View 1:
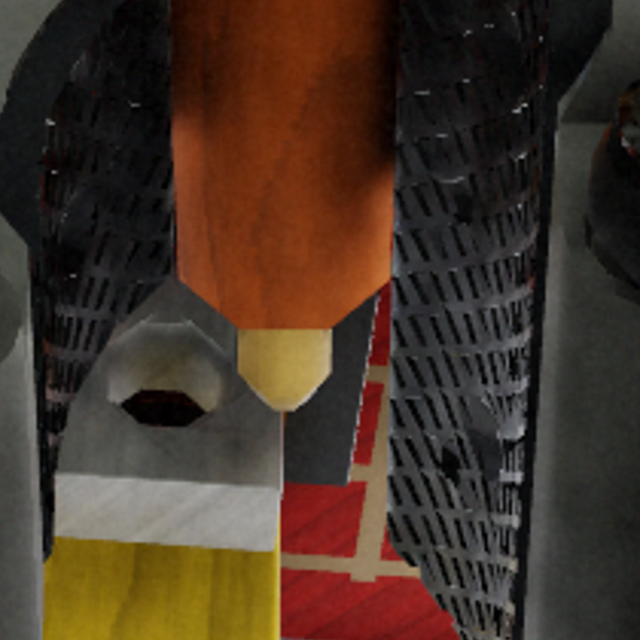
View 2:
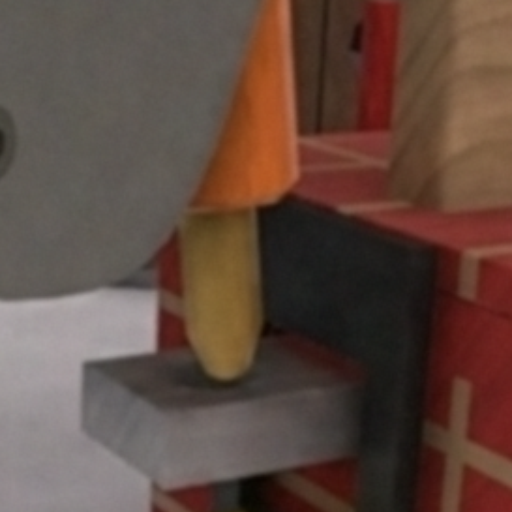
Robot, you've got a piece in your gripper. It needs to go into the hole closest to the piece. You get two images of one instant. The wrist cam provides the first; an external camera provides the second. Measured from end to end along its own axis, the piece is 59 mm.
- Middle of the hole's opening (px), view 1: (165, 375)
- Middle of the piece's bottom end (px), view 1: (284, 392)
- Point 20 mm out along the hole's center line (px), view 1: (183, 172)
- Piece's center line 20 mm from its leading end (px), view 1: (283, 204)
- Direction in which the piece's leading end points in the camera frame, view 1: [0.06, 0.70, 0.71]
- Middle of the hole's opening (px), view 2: (209, 373)
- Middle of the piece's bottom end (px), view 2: (227, 373)
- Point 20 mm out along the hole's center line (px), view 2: (219, 152)
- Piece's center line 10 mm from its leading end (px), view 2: (219, 258)
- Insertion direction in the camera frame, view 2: [-0.03, 0.95, 0.32]
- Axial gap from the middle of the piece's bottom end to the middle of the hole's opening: 3 mm
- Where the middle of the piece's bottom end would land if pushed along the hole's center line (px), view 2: (226, 403)
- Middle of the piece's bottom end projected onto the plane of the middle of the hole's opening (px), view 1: (280, 418)

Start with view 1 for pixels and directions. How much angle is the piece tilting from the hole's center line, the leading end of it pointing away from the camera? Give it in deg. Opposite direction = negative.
5

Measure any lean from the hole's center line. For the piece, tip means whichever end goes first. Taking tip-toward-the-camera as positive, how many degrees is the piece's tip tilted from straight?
-5 degrees

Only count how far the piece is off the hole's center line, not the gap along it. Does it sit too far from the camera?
No.

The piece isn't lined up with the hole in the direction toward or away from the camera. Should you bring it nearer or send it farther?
Farther

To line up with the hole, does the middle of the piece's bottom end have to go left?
Yes

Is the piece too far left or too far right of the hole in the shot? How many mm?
Right, 8 mm

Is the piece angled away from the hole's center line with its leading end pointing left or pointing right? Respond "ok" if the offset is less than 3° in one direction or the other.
Right

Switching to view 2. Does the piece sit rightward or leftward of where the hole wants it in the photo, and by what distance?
Rightward, 2 mm
